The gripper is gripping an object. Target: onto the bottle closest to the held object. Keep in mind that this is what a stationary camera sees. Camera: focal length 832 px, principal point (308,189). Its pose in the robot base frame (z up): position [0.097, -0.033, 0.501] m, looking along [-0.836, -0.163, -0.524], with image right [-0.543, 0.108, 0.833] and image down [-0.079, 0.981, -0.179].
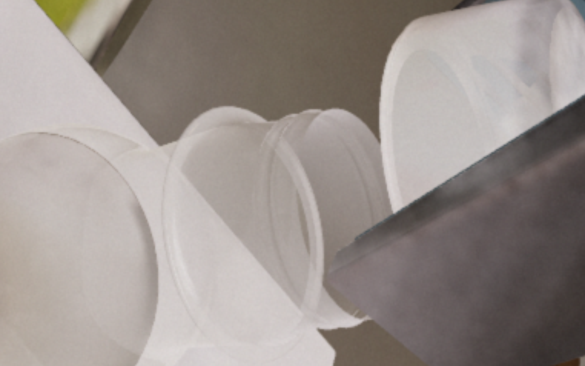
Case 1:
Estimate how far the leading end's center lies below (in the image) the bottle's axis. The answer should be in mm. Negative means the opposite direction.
-3.8

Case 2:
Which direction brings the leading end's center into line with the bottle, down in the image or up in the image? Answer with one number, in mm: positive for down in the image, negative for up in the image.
3.8

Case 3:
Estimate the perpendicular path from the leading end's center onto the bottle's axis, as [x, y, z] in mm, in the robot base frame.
[-0.4, 3.8, 0.0]

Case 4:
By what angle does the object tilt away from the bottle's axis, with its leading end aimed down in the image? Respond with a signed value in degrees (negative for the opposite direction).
-1

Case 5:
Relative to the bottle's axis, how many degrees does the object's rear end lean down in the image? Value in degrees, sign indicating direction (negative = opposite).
1

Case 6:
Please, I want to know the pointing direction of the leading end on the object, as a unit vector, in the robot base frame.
[0.01, -0.02, -1.00]
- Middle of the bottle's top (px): (339,216)
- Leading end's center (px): (447,167)
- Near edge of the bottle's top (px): (278,229)
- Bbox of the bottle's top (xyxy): [275, 108, 391, 324]
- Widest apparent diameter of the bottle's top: 219 px
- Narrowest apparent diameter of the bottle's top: 110 px
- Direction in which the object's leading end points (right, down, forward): [-0.84, 0.15, 0.52]
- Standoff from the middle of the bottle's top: 18.7 mm
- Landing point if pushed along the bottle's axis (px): (335,191)
